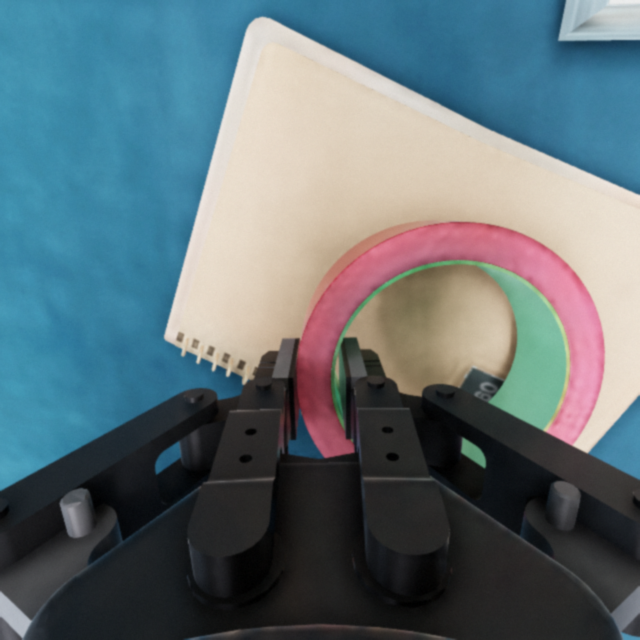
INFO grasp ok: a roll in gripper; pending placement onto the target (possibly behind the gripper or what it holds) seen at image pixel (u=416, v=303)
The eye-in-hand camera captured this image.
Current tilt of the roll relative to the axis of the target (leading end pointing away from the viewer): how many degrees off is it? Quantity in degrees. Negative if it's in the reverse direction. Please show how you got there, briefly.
Leading end at (424, 346)
30 mm back along its center line: (444, 373)
If it were straight, that would be at (429, 382)
The difference has a component of 6.4 px toward the viewer
At about 2.5 px/mm, that's 6.4 / 2.5 = 2.6 mm
Its rear end leans asin(2.6 / 30) = 5° that way, so its leading end points away from the viewer
So: 5
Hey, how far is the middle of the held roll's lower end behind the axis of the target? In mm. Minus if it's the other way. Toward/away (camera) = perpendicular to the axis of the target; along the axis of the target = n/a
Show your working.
Leading end at (424, 346), target at (416, 303)
Gap along the axis ≈ 14.8 mm
Pushed straight on, it lands at (422, 333)
Its miss has a component of 30.1 px away from the viewer
Scale that way ≈ 2.08 px/mm
Offset = 30.1 / 2.08 = 14.5 mm
So: 14.5
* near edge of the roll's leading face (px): (403, 223)
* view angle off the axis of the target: 19°
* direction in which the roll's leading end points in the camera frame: [0.00, -0.25, 0.97]
